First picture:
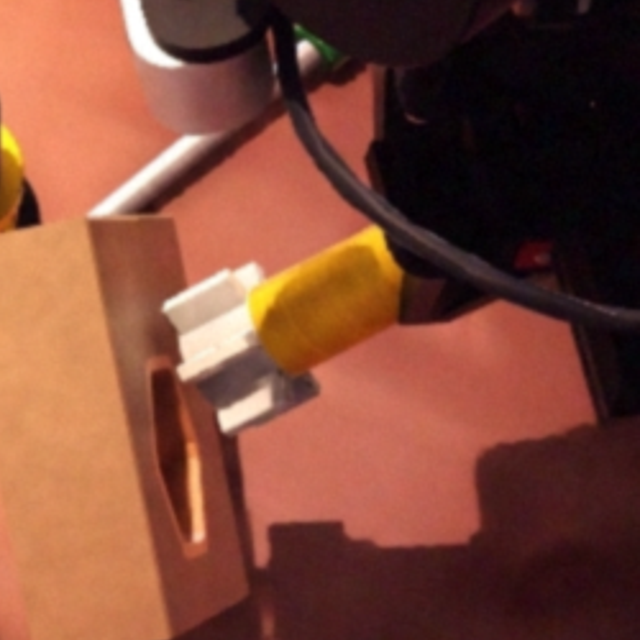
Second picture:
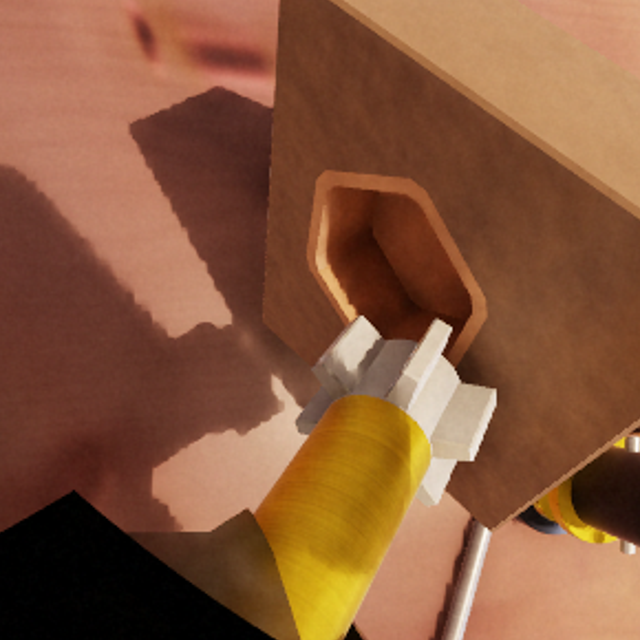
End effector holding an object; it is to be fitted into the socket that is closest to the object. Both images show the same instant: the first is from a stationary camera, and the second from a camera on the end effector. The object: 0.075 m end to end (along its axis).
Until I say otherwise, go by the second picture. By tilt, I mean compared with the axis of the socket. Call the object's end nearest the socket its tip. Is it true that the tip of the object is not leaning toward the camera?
Yes
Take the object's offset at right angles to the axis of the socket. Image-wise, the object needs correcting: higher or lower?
Higher
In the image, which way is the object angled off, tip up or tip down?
Tip up
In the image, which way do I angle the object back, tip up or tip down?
Tip down
